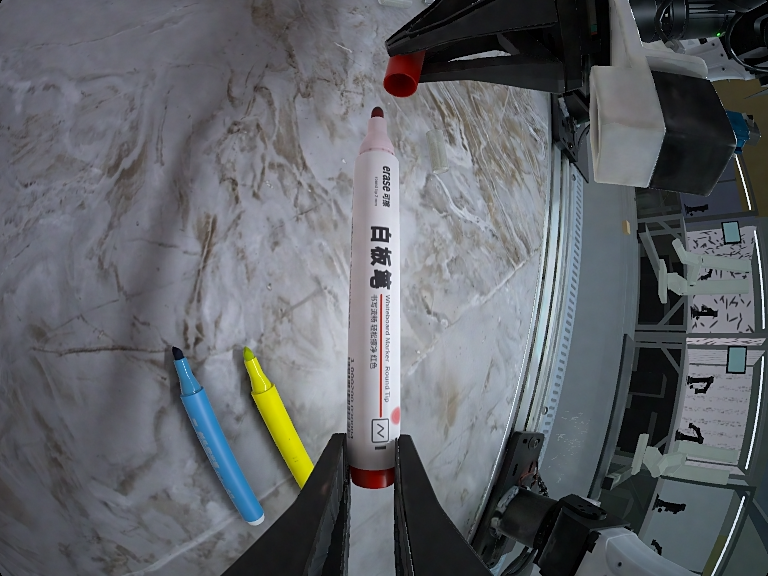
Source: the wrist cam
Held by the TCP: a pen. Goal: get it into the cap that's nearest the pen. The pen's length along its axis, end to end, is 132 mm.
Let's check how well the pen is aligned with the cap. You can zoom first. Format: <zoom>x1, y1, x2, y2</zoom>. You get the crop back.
<zoom>280, 20, 480, 220</zoom>
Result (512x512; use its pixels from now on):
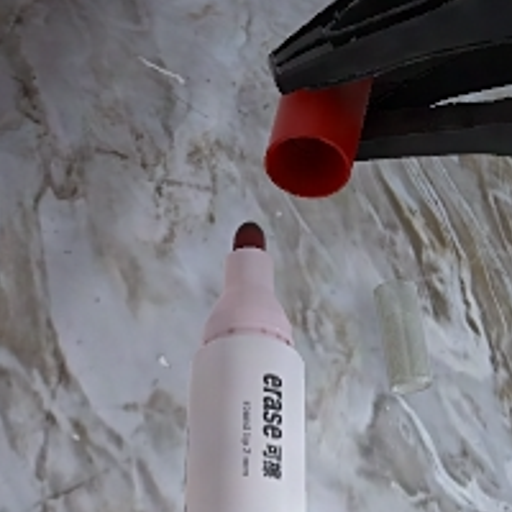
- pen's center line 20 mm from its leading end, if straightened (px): (224, 317)
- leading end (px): (250, 223)
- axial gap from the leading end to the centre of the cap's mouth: 2.62 cm
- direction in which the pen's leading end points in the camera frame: [0.01, -0.98, 0.18]
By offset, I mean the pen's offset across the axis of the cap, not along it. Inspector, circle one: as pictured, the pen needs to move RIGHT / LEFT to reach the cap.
Right
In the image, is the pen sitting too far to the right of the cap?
No
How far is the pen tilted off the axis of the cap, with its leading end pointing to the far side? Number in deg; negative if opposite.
-4.4
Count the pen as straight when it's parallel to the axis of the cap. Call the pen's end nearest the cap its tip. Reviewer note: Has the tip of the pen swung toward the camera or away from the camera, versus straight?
The tip has swung 4.4° toward the camera.
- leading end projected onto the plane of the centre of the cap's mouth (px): (277, 128)
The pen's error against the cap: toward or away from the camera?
Toward
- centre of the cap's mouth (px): (307, 167)
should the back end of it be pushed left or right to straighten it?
left
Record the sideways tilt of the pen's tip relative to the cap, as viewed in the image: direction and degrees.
Left, 9.8°
